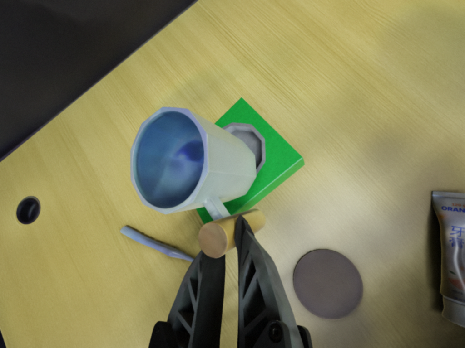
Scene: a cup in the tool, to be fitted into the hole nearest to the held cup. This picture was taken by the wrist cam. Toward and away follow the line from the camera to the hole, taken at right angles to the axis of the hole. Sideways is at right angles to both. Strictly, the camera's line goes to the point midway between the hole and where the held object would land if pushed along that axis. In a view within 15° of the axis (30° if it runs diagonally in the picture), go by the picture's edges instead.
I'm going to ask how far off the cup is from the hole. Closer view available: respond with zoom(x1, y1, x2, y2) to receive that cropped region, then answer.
zoom(140, 80, 330, 270)
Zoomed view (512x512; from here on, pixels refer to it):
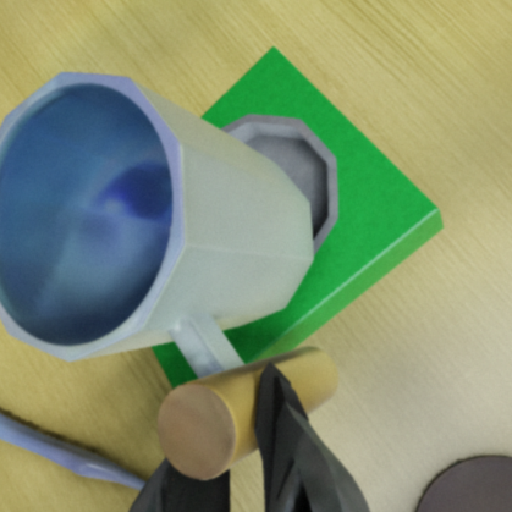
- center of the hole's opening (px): [246, 201]
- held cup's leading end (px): [235, 240]
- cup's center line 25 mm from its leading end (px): [207, 235]
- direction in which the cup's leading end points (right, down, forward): [0.44, 0.05, 0.89]
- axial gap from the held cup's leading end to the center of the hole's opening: 9 mm
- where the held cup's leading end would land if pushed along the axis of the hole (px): [243, 244]
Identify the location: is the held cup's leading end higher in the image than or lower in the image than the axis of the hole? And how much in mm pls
19 mm lower
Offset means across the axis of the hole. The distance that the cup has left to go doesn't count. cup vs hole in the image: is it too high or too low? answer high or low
low
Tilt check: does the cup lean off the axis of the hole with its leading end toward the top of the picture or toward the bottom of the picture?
up
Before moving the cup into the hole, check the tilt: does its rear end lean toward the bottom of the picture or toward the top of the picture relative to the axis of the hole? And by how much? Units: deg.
9 degrees down
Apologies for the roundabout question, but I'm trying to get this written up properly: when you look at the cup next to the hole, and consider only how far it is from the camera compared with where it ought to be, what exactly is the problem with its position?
It's too close to the camera
